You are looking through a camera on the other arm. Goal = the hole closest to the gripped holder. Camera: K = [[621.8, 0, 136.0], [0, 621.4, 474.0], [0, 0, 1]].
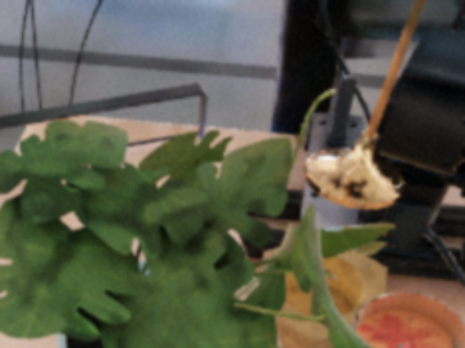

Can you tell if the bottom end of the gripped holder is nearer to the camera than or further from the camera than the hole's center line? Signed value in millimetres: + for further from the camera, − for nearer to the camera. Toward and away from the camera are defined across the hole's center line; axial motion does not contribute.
11
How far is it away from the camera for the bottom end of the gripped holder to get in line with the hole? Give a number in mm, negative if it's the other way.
-11
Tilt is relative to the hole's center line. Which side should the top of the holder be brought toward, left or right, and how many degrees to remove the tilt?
Left, 4°
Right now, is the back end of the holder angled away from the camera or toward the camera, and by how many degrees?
Away from the camera, 9 degrees
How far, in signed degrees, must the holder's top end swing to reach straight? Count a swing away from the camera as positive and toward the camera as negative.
-9°
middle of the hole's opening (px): [321, 284]
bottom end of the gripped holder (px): [352, 180]
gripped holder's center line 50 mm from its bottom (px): [381, 103]
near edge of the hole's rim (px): [311, 316]
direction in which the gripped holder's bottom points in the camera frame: [-0.07, 0.56, 0.83]
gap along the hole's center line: 88 mm
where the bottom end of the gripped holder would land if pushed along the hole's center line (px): [324, 275]
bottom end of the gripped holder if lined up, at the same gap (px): [348, 190]
